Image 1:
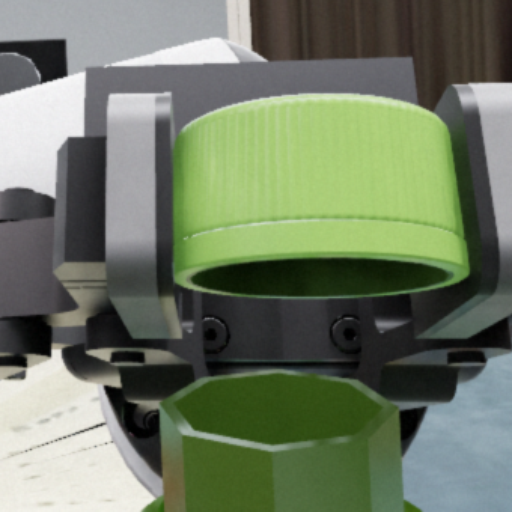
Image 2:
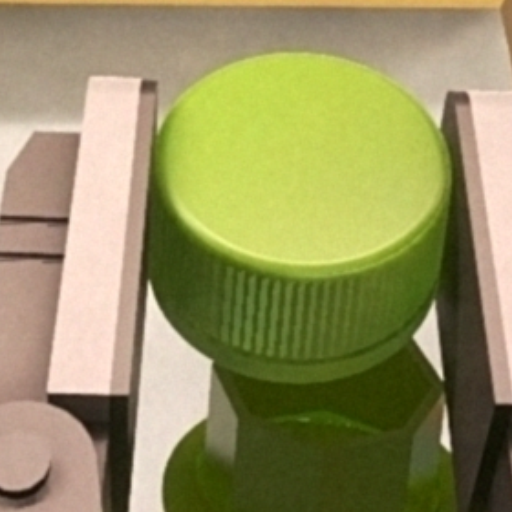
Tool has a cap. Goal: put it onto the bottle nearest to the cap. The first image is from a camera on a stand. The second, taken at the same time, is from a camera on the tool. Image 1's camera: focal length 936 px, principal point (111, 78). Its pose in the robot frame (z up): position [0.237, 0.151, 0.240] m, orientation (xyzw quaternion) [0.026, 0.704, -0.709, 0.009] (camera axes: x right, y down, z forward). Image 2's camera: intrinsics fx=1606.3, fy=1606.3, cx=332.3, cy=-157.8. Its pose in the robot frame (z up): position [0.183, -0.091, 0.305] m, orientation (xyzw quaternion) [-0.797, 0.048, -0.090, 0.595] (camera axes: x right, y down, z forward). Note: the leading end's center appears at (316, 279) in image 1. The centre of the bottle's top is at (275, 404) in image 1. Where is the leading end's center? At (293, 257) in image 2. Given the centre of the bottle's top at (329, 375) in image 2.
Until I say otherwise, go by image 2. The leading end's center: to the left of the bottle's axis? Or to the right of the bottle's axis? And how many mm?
left, 4.9 mm

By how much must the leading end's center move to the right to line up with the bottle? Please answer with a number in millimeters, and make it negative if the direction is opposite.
4.9

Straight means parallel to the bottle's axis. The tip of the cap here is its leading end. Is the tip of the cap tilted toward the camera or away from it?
away

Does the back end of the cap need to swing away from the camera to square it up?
Yes
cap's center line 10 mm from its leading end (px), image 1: (310, 186)
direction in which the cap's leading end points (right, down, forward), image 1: [-0.01, 0.94, -0.35]
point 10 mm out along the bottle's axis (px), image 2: (337, 292)
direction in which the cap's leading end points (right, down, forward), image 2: [-0.08, 0.80, 0.60]
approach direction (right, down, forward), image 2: [-0.09, 0.96, 0.27]
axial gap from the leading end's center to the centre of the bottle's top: 13.3 mm
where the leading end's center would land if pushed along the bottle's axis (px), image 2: (283, 369)
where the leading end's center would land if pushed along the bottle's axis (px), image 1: (322, 406)

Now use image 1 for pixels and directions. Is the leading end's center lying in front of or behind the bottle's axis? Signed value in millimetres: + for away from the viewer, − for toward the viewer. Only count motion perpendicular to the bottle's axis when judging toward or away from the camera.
-0.4
